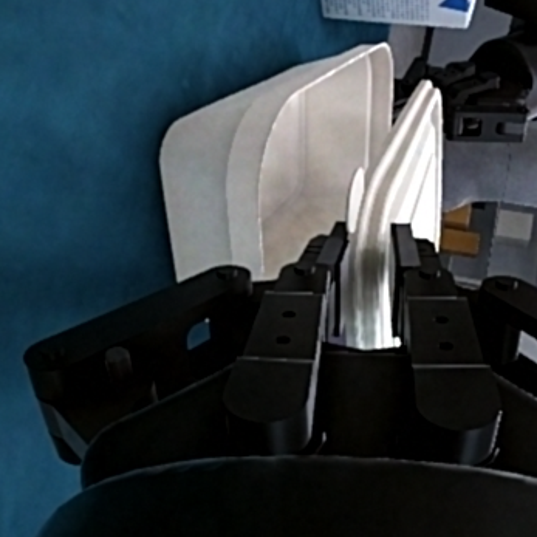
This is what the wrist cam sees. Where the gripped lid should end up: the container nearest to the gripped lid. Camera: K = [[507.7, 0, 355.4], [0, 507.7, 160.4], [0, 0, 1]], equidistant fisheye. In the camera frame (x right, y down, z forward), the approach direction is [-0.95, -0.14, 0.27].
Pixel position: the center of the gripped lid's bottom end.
(402, 242)
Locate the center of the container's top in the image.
(345, 188)
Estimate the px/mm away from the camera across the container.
0.5
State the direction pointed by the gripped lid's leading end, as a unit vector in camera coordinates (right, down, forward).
[-0.96, -0.06, 0.26]
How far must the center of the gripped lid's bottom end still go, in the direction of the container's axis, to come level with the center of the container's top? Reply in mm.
35.6 mm
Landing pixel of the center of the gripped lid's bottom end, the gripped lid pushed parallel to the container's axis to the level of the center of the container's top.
(332, 229)
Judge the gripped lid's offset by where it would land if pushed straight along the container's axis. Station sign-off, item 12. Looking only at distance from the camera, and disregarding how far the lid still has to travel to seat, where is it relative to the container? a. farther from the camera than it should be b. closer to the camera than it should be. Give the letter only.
b
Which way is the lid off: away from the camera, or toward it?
toward
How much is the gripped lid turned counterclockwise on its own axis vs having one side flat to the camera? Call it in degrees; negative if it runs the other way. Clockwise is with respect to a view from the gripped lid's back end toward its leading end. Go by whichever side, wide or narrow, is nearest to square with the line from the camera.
+31
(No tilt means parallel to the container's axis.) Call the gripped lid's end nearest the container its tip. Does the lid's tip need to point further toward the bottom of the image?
No
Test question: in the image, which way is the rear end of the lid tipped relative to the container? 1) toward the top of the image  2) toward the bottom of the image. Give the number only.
1
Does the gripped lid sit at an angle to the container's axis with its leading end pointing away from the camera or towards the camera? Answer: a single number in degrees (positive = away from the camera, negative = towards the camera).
0
